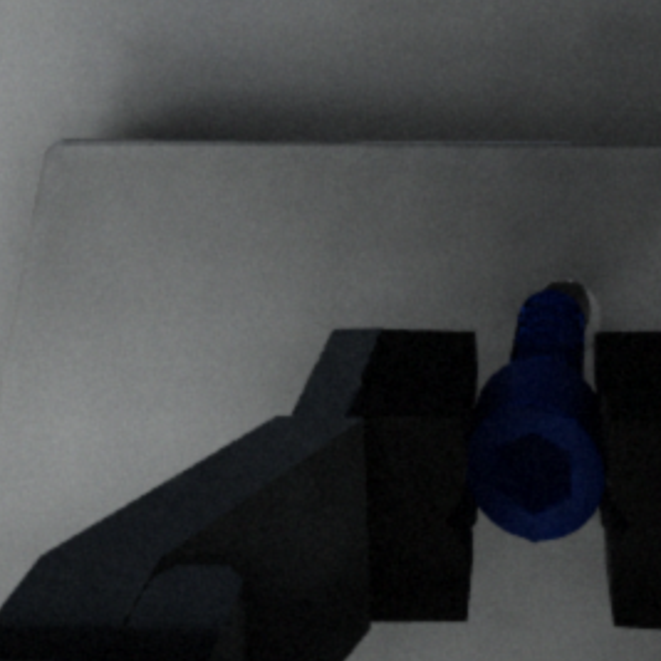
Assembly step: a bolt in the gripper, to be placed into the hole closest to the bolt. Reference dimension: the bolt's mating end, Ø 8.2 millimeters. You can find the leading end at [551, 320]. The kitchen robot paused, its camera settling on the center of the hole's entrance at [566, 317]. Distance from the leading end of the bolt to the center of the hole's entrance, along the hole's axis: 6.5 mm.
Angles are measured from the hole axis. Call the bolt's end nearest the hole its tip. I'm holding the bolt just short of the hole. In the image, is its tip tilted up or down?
Up
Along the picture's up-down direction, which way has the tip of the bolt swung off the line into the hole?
Upward
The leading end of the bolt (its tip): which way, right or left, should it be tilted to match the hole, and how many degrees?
Left, 6°
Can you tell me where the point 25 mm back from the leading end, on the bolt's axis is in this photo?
[536, 452]
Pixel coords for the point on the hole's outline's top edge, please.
[564, 280]
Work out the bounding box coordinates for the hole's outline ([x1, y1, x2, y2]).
[531, 280, 600, 355]
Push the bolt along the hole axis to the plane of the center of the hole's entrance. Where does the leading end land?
[549, 315]
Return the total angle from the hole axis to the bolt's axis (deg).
23 deg
